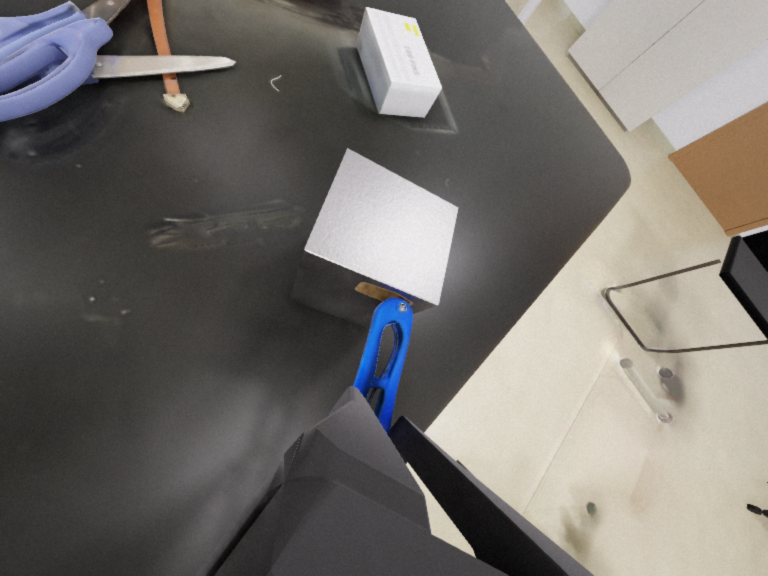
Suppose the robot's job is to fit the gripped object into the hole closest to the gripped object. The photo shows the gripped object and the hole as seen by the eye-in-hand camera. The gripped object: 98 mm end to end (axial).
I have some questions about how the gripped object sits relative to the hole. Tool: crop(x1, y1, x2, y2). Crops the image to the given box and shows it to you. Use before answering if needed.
crop(290, 260, 490, 460)
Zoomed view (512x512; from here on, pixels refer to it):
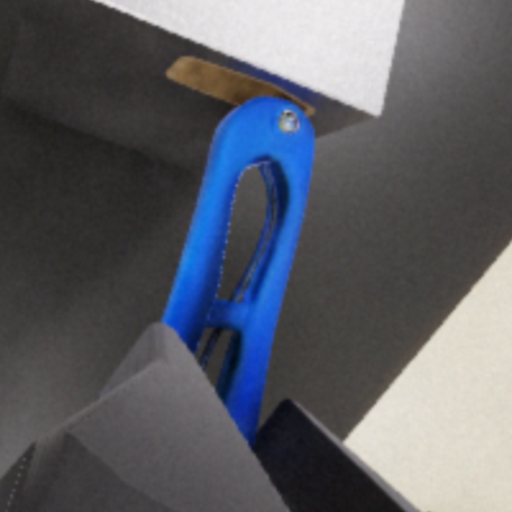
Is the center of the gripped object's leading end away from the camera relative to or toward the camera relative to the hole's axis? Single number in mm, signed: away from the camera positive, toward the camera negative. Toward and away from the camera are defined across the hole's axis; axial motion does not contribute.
-2.8
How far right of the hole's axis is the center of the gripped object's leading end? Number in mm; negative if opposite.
6.7
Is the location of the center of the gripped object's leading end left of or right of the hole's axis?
right
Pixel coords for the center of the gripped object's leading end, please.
(277, 102)
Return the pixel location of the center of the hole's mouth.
(242, 91)
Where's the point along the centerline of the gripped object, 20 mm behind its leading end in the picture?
(249, 209)
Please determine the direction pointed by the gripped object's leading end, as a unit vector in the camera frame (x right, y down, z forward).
[0.26, -0.91, 0.34]
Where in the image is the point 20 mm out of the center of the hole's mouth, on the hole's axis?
(213, 194)
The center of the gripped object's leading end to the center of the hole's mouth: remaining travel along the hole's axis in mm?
1.3 mm
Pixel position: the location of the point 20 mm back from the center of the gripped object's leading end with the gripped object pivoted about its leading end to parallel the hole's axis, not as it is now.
(249, 209)
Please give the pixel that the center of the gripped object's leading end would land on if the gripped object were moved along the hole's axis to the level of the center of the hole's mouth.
(279, 95)
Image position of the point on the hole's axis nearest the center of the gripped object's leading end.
(240, 97)
